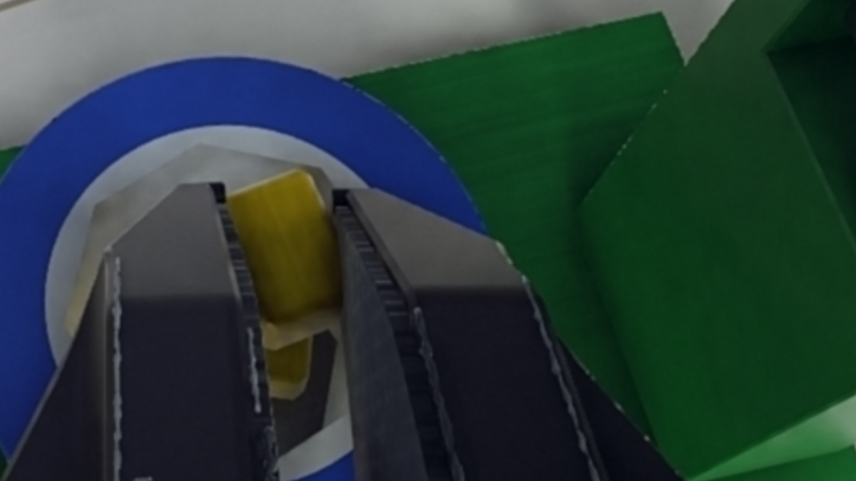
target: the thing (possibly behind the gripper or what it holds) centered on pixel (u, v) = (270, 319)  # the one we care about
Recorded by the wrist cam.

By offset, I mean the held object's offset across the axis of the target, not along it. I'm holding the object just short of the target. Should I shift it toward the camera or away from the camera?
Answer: I should shift it away from the camera.
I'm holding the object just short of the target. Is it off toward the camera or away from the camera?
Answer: It's off toward the camera.
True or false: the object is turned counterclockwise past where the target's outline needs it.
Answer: True
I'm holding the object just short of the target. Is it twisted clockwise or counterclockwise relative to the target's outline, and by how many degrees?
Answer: Counterclockwise, 29 degrees.
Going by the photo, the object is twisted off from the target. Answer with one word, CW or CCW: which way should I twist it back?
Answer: CW
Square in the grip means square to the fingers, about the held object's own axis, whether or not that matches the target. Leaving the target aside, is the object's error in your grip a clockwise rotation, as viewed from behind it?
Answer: No
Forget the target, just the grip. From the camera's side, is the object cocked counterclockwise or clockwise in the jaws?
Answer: counterclockwise
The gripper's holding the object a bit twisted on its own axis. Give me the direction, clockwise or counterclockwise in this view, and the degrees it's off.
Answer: Counterclockwise, 20°
